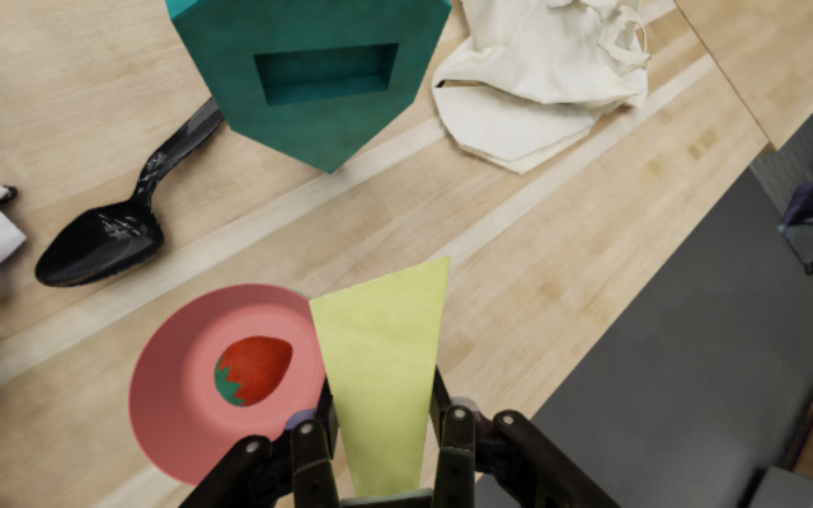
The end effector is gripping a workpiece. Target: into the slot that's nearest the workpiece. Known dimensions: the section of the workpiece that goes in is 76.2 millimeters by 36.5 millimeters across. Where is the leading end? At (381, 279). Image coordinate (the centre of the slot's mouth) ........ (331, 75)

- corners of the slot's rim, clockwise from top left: (252, 54), (399, 42), (387, 90), (268, 106)
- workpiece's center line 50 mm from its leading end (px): (410, 366)
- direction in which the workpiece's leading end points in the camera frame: [-0.32, -0.94, 0.13]
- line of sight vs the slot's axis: 51°
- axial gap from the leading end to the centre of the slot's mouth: 121.7 mm
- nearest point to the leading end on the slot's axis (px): (400, 272)
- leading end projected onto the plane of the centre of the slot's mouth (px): (317, 89)
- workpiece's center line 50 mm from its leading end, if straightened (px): (411, 364)
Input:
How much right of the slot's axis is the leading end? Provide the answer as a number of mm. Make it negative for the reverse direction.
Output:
-10.8
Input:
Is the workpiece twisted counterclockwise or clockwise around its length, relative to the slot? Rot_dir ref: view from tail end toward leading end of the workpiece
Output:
counterclockwise
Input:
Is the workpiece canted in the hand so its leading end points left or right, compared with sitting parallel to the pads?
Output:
left
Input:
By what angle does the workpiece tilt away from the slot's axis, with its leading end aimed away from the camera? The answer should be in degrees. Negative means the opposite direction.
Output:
3
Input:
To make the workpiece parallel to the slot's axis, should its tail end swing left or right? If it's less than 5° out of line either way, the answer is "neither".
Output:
neither
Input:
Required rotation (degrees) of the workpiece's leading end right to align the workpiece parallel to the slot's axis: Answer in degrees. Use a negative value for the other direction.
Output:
-1
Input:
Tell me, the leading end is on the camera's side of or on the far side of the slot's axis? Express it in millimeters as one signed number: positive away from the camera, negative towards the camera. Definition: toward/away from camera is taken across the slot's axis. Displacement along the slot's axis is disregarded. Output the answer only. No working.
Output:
7.6
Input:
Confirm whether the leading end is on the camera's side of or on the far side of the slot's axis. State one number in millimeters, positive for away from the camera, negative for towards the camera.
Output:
7.6
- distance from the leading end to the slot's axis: 13.2 mm
